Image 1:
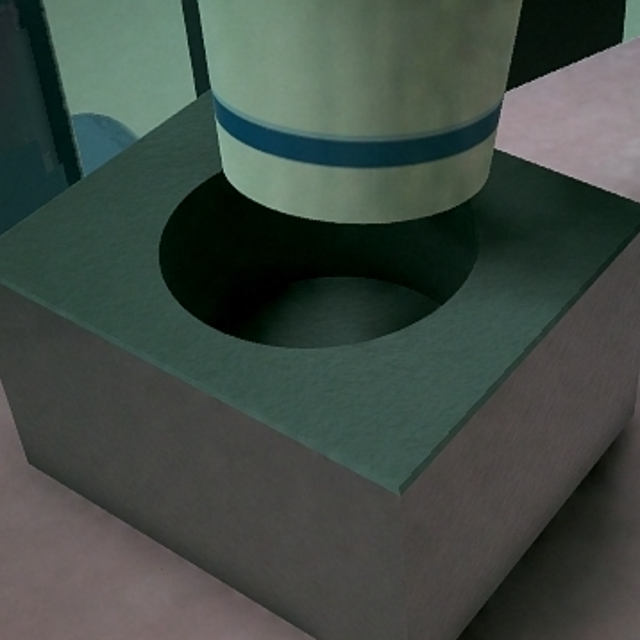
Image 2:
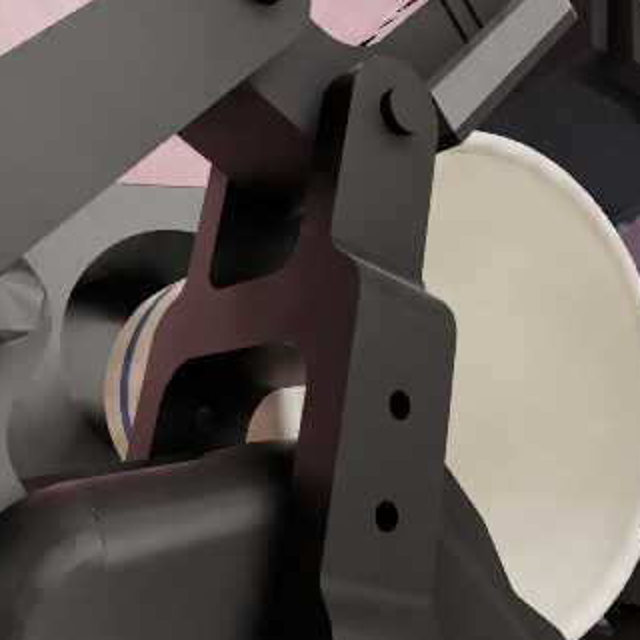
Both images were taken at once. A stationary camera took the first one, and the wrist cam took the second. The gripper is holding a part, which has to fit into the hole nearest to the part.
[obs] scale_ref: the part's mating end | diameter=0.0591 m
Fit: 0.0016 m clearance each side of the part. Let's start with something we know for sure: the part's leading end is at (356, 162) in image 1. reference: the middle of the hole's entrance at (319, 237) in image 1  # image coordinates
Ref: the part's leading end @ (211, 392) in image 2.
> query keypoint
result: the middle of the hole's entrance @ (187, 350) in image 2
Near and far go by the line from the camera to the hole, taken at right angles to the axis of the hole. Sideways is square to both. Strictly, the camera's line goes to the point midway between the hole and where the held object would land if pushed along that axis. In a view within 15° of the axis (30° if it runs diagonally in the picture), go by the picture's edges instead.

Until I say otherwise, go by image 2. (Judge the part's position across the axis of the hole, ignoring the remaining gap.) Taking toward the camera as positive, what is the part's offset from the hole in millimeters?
5.1 mm
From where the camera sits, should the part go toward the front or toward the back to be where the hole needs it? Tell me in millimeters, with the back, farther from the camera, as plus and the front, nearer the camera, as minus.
+5.1 mm
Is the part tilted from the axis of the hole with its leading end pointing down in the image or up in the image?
Up
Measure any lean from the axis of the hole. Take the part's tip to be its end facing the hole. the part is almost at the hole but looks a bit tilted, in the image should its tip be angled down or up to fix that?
its tip should be angled down.
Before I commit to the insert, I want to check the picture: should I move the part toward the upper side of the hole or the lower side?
Move it toward the upper side in the picture.
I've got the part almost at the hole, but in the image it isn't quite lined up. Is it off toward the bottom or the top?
bottom
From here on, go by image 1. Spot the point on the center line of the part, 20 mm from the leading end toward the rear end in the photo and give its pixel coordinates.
(358, 64)
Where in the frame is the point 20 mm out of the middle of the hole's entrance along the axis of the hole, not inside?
(311, 152)
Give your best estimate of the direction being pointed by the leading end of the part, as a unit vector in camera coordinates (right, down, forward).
[-0.04, 0.85, 0.53]
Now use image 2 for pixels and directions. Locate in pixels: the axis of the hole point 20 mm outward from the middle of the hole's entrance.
(222, 328)
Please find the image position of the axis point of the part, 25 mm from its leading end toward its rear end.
(271, 392)
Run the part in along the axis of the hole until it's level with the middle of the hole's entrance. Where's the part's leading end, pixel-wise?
(192, 401)
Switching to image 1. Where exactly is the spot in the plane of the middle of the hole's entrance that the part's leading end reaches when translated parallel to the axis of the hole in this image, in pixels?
(359, 204)
